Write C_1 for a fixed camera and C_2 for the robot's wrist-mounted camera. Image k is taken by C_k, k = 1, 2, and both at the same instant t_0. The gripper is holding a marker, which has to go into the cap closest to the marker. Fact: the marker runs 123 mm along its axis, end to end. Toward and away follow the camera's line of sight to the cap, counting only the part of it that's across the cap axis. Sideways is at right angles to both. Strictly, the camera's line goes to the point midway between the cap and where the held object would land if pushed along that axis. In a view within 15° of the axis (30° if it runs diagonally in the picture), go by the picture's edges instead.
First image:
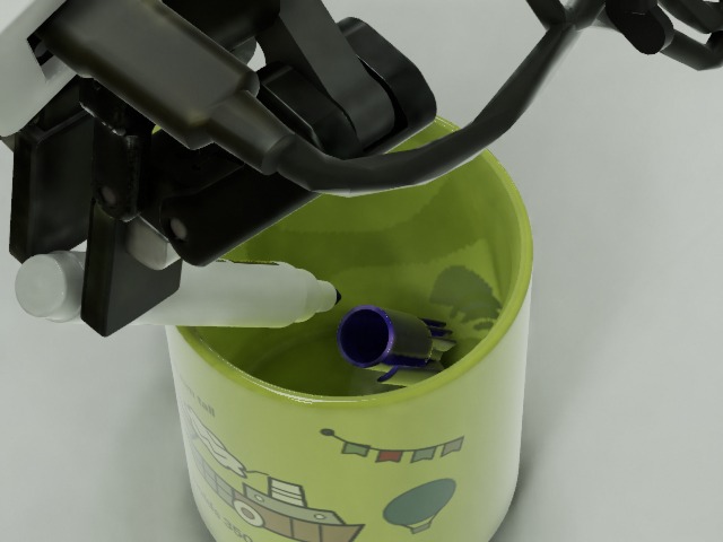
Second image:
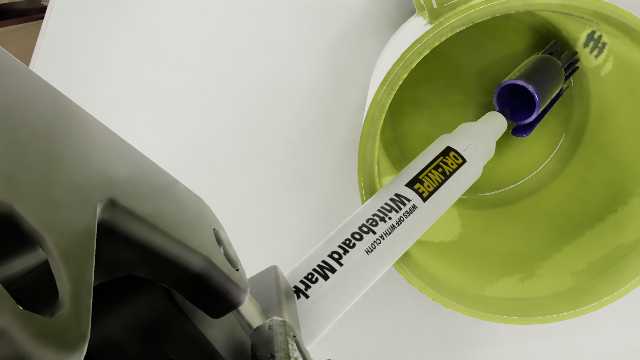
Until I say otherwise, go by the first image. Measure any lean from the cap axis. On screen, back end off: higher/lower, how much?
Lower, 5°
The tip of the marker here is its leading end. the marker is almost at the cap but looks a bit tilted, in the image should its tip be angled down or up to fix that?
its tip should be angled down.
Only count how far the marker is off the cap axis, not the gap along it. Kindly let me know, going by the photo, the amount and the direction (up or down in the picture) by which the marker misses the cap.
Up, 8.0 mm
